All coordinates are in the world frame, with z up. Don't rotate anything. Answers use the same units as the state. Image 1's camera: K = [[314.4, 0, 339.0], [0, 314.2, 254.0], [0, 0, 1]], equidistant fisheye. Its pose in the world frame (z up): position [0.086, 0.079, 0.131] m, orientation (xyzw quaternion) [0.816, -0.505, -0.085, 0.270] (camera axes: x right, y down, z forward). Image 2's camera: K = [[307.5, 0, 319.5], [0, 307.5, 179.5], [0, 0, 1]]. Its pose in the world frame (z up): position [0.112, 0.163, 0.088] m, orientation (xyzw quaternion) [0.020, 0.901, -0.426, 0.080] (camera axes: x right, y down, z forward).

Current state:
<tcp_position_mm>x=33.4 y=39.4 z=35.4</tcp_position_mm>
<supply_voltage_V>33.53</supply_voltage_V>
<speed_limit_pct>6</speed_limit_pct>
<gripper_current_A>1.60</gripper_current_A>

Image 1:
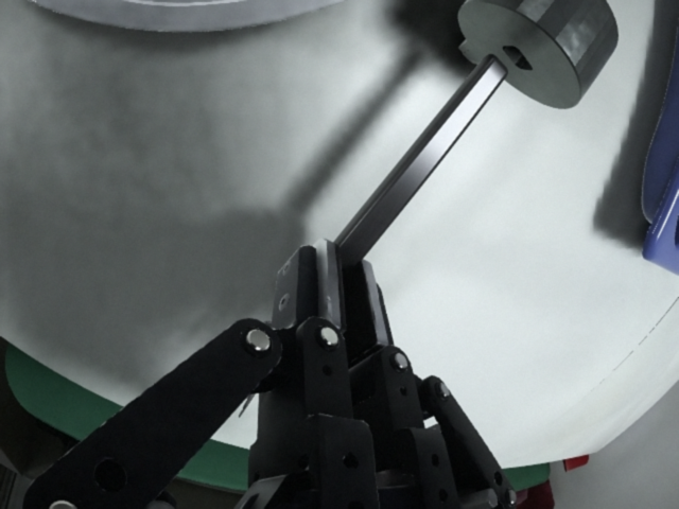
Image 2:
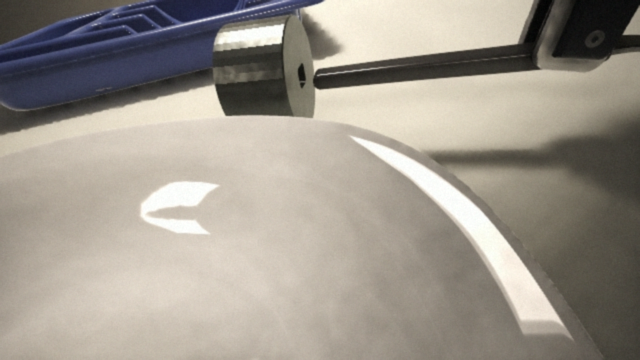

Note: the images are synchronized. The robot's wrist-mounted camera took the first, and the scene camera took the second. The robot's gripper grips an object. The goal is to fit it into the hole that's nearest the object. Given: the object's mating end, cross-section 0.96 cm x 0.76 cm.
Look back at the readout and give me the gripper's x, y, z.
x=33.4 y=39.4 z=35.4

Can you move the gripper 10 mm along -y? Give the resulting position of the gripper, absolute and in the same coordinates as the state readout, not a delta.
x=33.4 y=29.4 z=35.4
